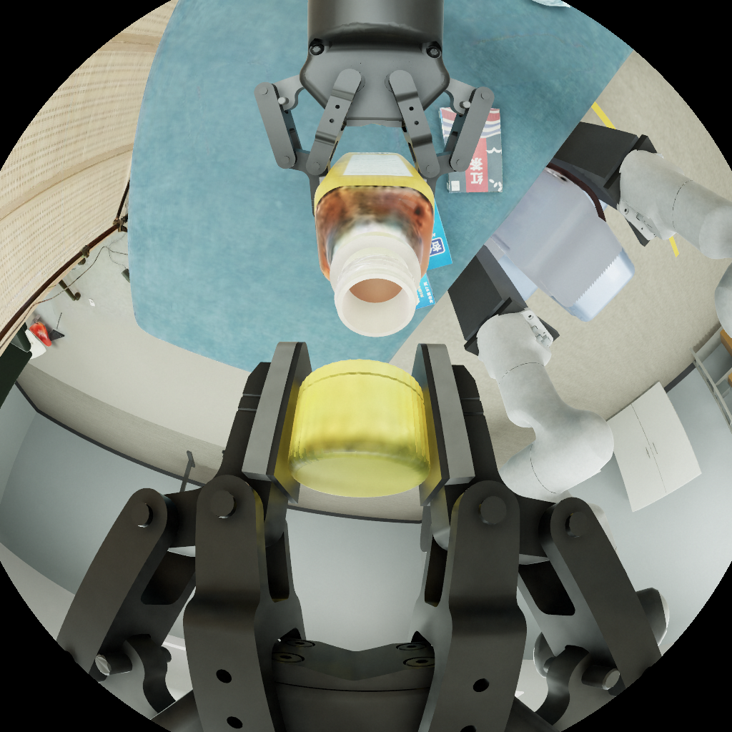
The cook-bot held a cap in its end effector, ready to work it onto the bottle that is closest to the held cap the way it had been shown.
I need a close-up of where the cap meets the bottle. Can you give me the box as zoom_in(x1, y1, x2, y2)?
zoom_in(220, 190, 560, 530)
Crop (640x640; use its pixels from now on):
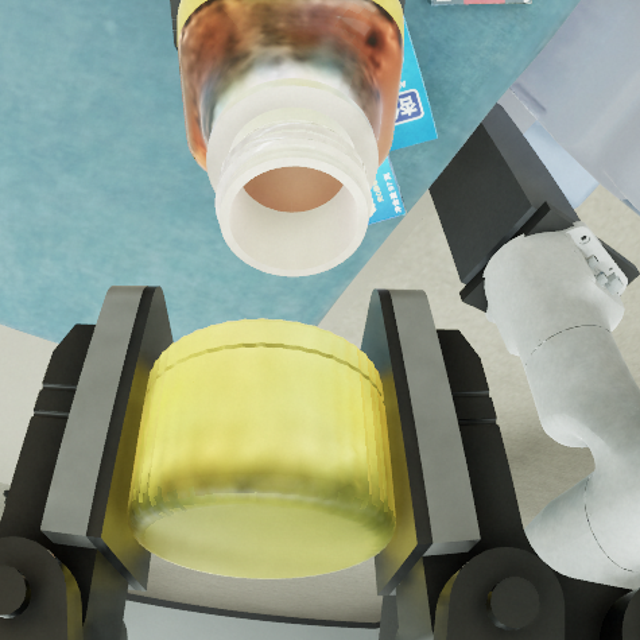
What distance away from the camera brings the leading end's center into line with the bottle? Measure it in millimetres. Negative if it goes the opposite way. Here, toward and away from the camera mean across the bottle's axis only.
-5
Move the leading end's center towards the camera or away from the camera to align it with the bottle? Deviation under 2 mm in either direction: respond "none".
towards
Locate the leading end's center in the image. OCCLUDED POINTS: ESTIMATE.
(265, 394)
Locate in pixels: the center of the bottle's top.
(294, 221)
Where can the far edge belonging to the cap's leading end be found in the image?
(266, 449)
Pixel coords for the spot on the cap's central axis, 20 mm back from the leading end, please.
(260, 537)
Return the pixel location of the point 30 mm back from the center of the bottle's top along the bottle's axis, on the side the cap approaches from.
(296, 364)
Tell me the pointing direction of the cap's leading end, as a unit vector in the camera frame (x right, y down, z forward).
[0.01, -0.75, 0.66]
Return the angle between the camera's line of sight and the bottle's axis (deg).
37 deg
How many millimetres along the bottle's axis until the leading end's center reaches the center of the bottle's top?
31 mm
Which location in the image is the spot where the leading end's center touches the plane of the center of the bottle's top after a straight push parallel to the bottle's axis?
(270, 245)
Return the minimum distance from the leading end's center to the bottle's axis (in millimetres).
6 mm
